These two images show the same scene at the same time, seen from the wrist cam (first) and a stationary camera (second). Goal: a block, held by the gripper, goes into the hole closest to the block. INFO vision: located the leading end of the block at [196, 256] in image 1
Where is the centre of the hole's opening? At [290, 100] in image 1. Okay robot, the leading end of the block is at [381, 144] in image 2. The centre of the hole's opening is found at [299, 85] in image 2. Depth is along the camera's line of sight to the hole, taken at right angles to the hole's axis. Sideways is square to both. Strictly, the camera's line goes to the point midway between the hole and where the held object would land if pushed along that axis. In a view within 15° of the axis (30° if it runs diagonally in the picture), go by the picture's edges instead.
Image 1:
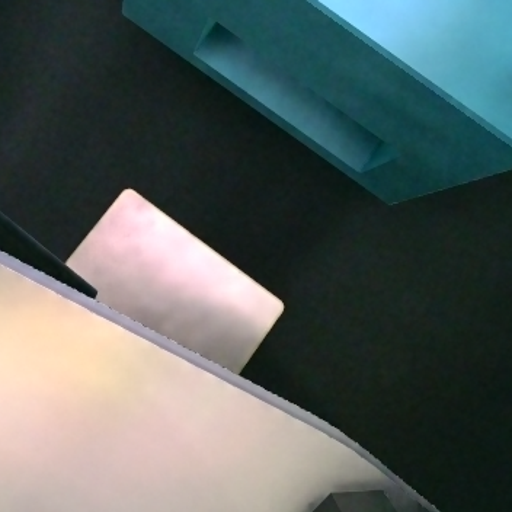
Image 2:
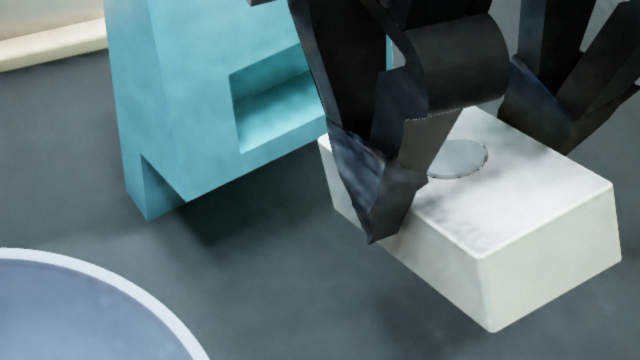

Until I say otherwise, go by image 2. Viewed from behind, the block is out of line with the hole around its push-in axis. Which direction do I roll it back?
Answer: Clockwise
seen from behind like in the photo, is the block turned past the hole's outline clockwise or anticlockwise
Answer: anticlockwise
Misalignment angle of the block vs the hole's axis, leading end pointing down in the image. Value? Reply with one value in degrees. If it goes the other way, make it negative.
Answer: 4
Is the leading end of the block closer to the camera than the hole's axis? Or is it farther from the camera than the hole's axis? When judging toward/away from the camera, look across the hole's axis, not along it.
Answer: Farther
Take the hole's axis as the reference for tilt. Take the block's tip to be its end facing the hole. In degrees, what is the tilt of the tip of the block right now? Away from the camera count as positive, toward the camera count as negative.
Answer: +10°
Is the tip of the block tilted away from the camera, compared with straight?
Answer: Yes
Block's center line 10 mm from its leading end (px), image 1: [164, 297]
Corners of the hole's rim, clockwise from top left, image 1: [209, 16], [402, 154], [360, 173], [192, 53]
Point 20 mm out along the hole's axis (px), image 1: [227, 187]
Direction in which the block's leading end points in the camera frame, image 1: [0.61, -0.77, 0.21]
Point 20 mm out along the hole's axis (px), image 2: [342, 121]
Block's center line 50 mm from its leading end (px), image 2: [499, 224]
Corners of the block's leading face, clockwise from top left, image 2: [314, 137], [431, 80], [444, 149], [331, 207]
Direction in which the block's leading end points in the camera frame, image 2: [-0.49, -0.38, 0.78]
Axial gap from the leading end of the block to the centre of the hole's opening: 3.37 cm
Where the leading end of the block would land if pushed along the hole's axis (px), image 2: [308, 81]
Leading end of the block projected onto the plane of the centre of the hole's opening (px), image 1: [302, 109]
